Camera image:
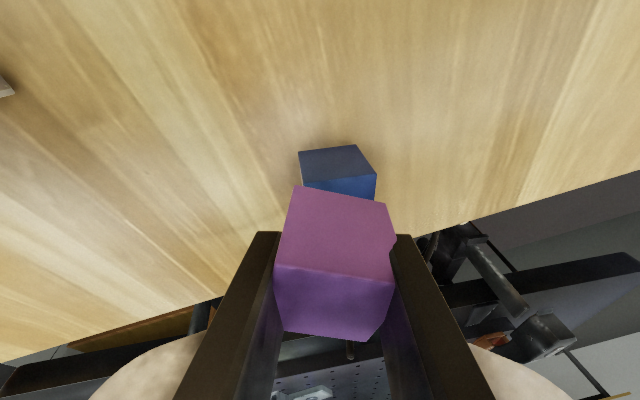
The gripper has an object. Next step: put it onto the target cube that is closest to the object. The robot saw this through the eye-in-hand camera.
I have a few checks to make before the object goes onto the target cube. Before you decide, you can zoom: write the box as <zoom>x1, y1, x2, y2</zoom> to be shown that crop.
<zoom>110, 100, 410, 400</zoom>
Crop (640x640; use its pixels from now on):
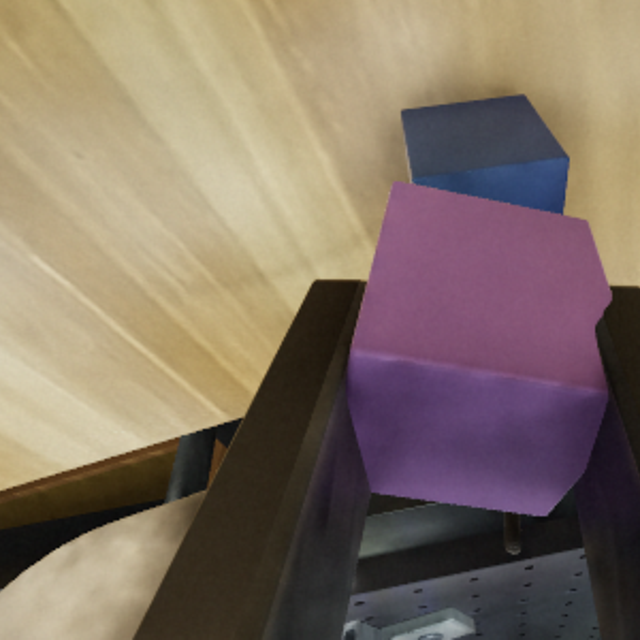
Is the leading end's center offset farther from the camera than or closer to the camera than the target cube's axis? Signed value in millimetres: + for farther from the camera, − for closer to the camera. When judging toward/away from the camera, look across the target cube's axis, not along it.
-7
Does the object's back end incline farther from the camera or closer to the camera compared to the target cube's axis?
closer
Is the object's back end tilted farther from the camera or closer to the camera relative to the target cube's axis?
closer
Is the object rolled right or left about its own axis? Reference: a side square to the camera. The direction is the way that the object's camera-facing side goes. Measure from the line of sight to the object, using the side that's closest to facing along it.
right
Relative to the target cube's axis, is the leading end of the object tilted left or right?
right
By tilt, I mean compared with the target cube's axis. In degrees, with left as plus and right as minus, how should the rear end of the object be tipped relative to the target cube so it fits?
-11°
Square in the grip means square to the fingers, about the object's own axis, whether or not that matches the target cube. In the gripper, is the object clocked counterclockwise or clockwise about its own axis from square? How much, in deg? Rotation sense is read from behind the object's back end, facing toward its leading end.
clockwise, 13°
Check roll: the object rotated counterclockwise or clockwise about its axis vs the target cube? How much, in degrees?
clockwise, 16°
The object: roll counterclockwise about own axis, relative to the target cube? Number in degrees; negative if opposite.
-16
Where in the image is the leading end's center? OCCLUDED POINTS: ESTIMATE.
(468, 269)
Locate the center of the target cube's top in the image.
(493, 230)
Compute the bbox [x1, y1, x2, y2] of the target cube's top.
[411, 156, 572, 292]
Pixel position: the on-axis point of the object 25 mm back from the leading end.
(467, 446)
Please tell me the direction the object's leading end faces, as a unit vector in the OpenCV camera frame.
[0.04, -0.60, 0.80]
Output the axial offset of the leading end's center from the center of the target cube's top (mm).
14 mm
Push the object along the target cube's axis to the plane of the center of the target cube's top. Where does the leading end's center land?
(452, 210)
